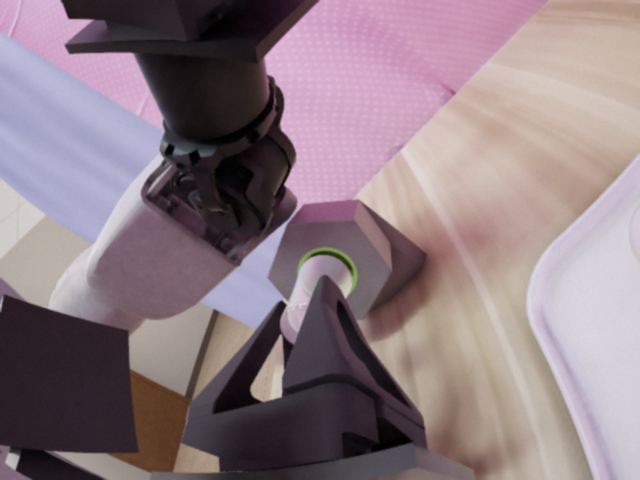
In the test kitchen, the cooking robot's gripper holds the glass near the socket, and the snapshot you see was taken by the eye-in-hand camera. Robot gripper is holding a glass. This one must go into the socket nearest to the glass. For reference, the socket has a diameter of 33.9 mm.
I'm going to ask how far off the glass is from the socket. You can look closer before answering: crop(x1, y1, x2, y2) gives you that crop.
crop(260, 200, 380, 320)
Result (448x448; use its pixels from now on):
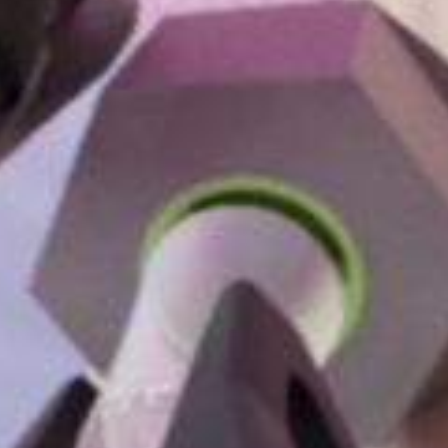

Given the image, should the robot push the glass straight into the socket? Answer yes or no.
No. Tilt the glass's back end 2.3° right and 2.7° away from the camera, pivoting on its leading end. Then slide it straight in.

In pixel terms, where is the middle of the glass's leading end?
x=242, y=300

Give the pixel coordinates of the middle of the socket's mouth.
x=250, y=282

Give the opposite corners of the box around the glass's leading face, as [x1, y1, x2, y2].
[144, 204, 344, 389]

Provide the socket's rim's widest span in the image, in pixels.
201 px

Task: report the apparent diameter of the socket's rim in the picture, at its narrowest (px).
175 px

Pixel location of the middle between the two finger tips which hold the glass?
x=179, y=358

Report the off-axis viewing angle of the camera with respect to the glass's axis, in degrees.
27.3°

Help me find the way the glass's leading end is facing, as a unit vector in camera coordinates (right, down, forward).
[0.19, -0.31, 0.93]

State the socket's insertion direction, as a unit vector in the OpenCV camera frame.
[0.17, -0.36, 0.92]

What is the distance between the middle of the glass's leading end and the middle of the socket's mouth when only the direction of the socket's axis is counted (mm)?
7 mm

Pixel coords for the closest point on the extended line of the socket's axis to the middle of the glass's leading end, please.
x=243, y=303

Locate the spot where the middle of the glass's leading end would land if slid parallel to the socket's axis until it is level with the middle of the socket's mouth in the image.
x=249, y=279

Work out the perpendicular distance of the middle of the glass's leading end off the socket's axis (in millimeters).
1 mm
